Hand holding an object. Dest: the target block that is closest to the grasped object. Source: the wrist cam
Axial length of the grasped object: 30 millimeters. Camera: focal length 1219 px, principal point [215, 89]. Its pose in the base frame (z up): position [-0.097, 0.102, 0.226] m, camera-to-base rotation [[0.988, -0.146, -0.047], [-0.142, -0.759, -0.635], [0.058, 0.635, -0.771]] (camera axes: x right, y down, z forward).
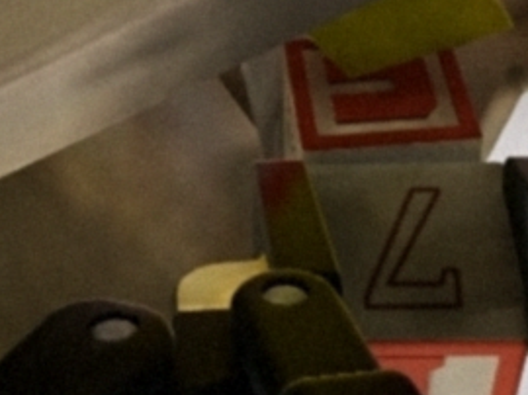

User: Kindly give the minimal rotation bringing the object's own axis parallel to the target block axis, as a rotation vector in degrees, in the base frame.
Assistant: [-9, 7, 0]

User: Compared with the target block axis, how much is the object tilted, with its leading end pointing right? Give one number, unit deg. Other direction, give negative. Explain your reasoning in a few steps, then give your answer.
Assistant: Leading end at [398, 217]
20 mm back along its center line: [406, 331]
If it were straight, that would be at [422, 316]
The difference has a component of 19.0 px left
At about 6.95 px/mm, that's 19.0 / 6.95 = 2.7 mm
Its rear end leans asin(2.7 / 20) = 8° that way, so its leading end points right
Answer: 8

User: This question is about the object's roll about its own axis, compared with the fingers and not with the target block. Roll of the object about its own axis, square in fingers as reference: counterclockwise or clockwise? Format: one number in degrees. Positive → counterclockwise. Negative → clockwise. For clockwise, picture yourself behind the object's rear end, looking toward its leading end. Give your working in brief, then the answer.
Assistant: Across its leading end, its midline runs from [302, 218] to [495, 216]
Square in the fingers, that would run from [302, 213] to [494, 221]
So it's rolled about 5° counterclockwise
Answer: 5

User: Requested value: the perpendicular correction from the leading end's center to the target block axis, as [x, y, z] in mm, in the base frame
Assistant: [0.0, -9.9, 0.0]

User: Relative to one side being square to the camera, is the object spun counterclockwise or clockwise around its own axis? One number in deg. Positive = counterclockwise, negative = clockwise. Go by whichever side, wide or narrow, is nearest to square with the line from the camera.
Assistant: -5

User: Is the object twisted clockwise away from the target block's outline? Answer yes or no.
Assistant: No

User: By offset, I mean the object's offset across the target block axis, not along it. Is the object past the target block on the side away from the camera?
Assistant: No

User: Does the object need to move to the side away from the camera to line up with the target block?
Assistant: Yes

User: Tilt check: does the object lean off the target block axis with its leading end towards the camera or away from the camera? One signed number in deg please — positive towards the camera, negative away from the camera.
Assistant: 9

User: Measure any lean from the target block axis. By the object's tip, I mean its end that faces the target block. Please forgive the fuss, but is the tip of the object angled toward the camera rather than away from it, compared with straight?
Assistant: Yes

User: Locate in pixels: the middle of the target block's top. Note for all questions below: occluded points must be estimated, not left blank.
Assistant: [389, 209]

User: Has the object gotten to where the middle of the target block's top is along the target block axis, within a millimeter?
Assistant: No

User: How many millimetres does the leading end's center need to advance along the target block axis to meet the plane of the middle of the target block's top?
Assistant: 11.4 mm

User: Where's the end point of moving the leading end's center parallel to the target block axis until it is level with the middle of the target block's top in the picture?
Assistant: [386, 167]

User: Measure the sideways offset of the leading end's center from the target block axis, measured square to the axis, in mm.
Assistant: 9.9
